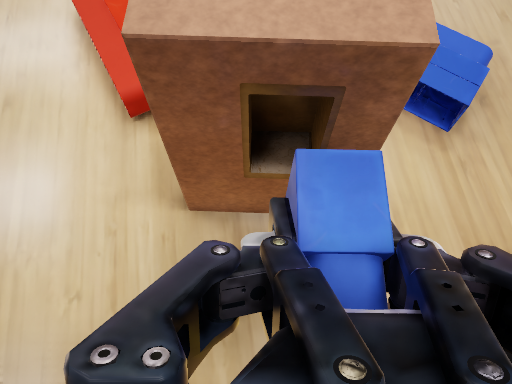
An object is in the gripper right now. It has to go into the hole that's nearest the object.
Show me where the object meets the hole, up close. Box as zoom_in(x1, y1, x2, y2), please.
zoom_in(200, 30, 500, 330)
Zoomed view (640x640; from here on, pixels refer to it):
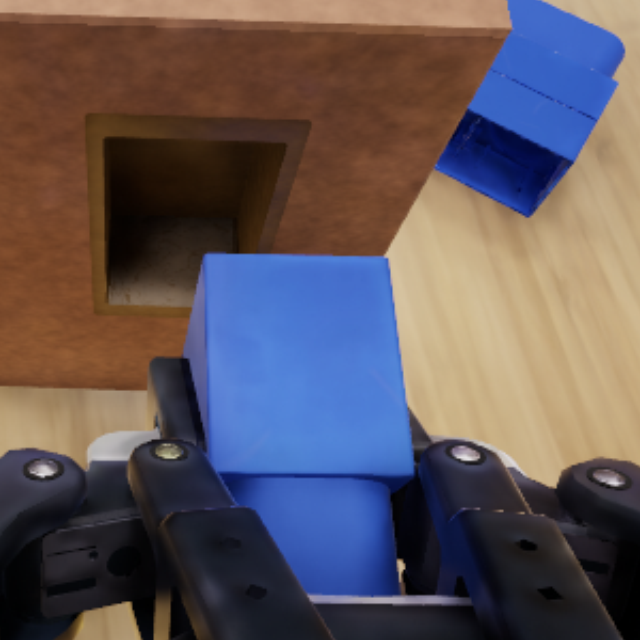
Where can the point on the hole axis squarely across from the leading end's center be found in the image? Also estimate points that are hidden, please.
[181, 325]
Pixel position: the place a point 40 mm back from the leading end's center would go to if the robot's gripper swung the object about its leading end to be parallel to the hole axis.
[272, 531]
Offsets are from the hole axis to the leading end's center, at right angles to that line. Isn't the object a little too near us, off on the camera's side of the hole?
No
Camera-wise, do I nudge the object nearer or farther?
nearer
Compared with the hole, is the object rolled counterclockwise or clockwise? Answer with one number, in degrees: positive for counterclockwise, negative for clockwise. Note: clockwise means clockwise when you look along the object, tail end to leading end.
-1
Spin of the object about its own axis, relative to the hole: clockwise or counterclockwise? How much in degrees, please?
clockwise, 1°
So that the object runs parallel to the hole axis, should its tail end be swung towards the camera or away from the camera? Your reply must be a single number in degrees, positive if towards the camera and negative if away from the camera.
1
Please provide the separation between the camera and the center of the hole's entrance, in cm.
18.3 cm
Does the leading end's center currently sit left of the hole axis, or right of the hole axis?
right
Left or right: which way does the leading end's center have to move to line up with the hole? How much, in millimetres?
left, 16 mm
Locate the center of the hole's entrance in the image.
[182, 236]
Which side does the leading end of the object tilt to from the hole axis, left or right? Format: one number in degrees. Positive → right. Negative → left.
-1
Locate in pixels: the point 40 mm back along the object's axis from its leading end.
[276, 532]
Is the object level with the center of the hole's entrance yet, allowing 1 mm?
no
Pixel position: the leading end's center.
[264, 332]
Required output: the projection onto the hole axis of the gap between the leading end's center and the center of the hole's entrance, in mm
21 mm
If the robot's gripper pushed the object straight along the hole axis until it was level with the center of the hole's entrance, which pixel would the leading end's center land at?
[261, 243]
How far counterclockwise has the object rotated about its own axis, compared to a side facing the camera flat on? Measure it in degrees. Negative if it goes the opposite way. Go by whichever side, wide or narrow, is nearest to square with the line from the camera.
-11
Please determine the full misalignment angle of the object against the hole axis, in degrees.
1°
